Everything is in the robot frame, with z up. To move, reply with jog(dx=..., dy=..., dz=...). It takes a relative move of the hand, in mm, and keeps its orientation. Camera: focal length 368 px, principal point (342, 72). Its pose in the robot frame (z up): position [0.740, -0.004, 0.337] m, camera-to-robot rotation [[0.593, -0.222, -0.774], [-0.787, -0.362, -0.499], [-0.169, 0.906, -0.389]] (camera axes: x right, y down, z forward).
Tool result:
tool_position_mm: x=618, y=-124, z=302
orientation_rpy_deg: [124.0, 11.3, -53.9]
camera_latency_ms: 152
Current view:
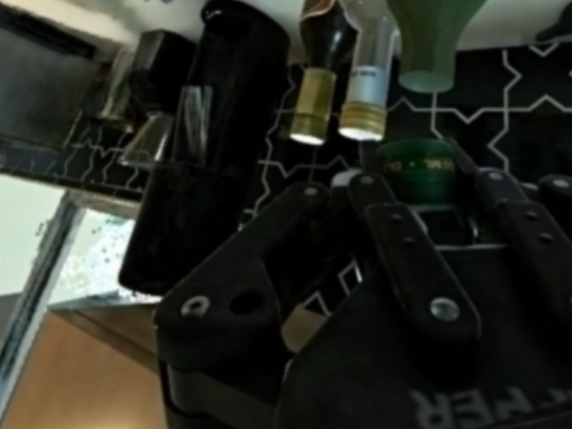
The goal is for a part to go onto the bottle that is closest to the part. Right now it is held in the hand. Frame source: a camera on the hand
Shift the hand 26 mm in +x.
jog(dx=26, dy=0, dz=0)
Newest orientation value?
[124.0, 11.3, -53.9]
